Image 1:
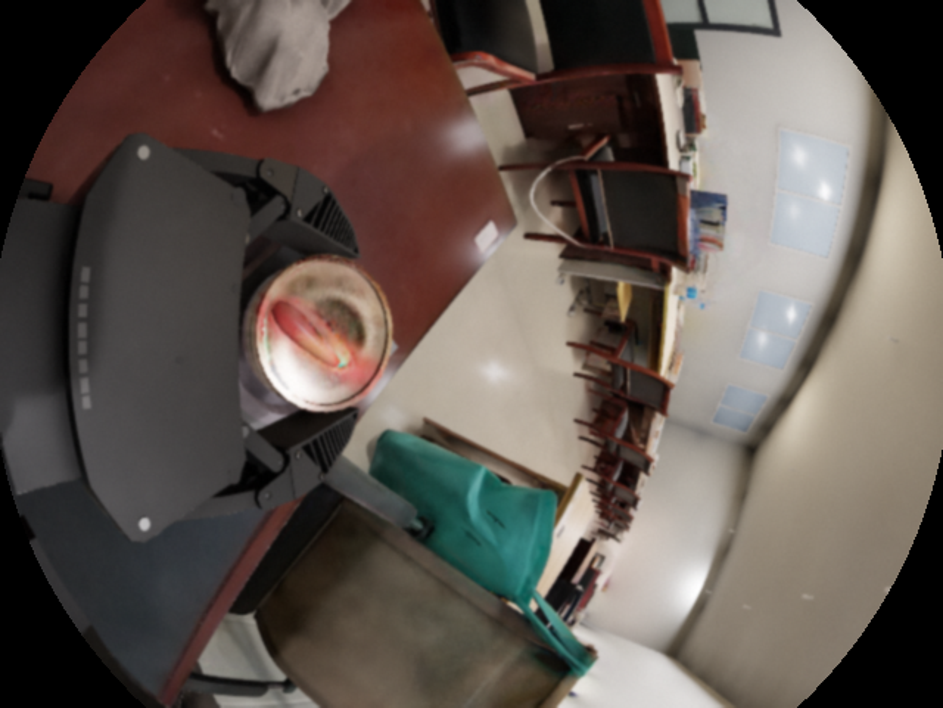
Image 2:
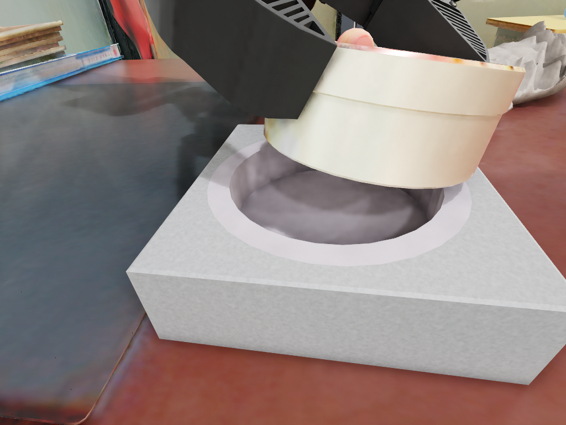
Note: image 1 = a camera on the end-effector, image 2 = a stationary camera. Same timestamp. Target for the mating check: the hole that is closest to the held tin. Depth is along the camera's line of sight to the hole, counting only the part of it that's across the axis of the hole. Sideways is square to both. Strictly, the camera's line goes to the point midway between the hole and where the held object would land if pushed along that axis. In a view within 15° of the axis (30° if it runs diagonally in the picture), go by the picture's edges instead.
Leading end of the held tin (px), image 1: (305, 333)
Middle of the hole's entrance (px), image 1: (297, 354)
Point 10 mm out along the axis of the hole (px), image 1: (303, 358)
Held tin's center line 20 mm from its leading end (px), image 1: (320, 333)
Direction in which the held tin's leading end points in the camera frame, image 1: [-0.79, -0.05, 0.62]
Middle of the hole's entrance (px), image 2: (332, 175)
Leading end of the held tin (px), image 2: (363, 144)
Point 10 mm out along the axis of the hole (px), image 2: (333, 151)
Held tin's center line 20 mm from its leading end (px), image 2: (377, 89)
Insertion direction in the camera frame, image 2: [0.04, 0.81, 0.59]
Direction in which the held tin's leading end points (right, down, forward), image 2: [-0.12, 0.85, 0.51]
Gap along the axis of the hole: 9 mm
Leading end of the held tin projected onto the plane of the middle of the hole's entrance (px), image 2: (360, 165)
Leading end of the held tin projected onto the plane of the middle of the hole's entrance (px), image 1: (300, 330)
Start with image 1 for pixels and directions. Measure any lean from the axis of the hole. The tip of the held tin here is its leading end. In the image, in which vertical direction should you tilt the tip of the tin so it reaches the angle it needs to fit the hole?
Up
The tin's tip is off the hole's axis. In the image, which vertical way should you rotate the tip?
Up
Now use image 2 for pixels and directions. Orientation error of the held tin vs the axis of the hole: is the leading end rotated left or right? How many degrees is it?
7.9° left
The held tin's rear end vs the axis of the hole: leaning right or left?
Right
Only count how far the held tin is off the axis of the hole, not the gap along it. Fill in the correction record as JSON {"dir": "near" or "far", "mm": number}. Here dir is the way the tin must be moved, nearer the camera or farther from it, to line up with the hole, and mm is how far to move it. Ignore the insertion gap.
{"dir": "near", "mm": 10}
